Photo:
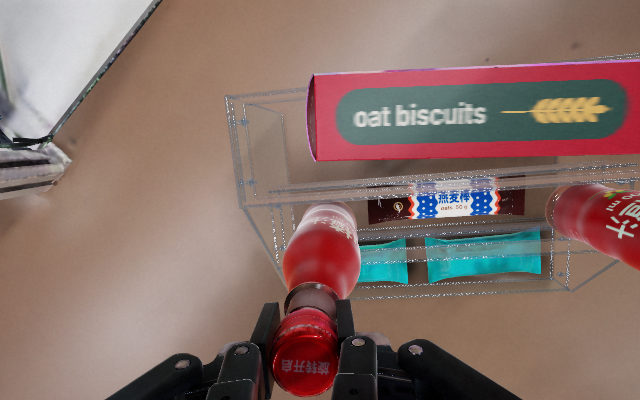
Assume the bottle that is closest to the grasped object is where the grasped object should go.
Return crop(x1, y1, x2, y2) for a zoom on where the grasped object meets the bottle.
crop(240, 290, 350, 400)
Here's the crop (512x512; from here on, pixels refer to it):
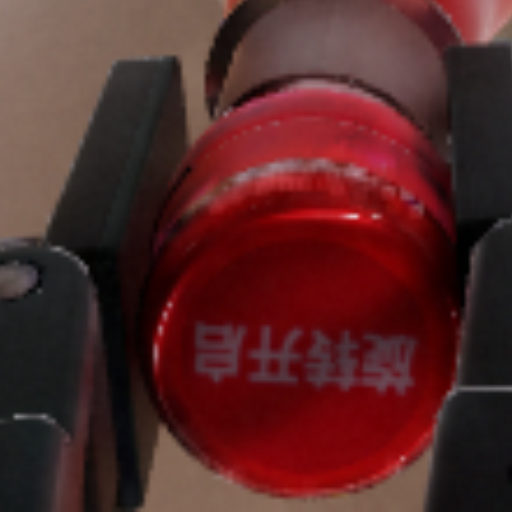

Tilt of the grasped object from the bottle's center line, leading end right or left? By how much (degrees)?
4° left

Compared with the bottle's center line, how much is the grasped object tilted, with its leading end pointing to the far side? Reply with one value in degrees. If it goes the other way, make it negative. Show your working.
If it were straight, the grasped object would be seen about 34° from end-on
It's seen about 29° from end-on
Its back end leans 34 - 29 = 5° to the near side, so its leading end points to the far side
=> 5

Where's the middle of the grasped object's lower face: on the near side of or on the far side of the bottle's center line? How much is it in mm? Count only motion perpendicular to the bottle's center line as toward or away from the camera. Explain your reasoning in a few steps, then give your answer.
Leading end at [313, 230], bottle at [320, 186]
Gap along the axis ≈ 4.4 mm
Pushed straight on, it lands at [319, 202]
Its miss has a component of 16.1 px to the far side
Scale that way ≈ 9.47 px/mm
Offset = 16.1 / 9.47 = 1.7 mm
=> 1.7 mm to the far side

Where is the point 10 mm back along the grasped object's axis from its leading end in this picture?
[309, 291]

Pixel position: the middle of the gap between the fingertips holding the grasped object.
[321, 152]

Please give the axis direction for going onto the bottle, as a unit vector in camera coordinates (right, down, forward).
[0.08, -0.19, 0.98]

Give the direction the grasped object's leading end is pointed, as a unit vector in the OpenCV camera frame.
[0.00, -0.11, 0.99]

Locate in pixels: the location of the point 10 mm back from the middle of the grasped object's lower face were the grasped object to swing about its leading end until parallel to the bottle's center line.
[299, 299]

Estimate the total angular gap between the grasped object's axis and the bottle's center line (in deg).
7
